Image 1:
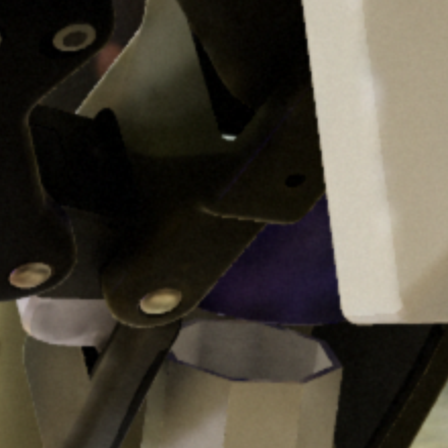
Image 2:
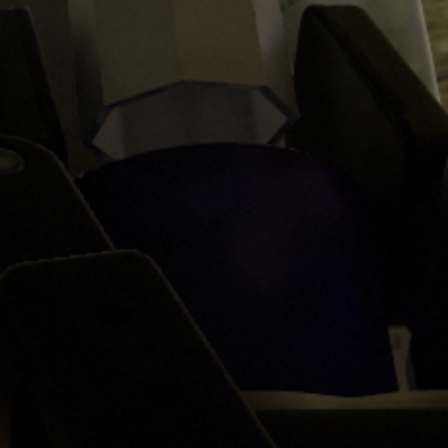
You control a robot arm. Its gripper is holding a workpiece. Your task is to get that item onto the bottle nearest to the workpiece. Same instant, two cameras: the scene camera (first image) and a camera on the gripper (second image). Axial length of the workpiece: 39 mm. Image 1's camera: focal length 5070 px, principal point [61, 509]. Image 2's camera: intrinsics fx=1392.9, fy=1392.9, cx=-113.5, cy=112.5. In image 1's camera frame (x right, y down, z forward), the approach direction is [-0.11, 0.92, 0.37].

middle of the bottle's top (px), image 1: [248, 350]
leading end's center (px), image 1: [252, 267]
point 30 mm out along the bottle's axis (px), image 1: [277, 120]
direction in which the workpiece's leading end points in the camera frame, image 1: [-0.15, 0.89, 0.43]
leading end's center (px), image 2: [195, 223]
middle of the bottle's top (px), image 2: [188, 131]
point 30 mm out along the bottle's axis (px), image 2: [223, 395]
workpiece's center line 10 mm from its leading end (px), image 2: [206, 307]
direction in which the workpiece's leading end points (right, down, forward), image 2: [0.00, -0.84, 0.54]
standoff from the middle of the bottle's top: 10.2 mm
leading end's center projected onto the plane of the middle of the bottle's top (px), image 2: [184, 139]
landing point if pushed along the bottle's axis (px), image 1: [243, 344]
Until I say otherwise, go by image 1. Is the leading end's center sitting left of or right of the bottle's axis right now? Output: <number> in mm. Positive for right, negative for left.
-0.8
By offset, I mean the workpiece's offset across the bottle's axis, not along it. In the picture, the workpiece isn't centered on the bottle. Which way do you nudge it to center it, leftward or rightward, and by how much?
Rightward, 0.8 mm
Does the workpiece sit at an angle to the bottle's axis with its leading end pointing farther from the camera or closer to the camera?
farther
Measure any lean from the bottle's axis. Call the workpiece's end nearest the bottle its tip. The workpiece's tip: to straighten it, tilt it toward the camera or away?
Toward, by 4°.
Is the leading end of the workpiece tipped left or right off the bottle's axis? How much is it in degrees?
3° left
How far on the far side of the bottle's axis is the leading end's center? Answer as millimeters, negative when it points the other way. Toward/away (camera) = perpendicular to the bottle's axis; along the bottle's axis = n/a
1.9
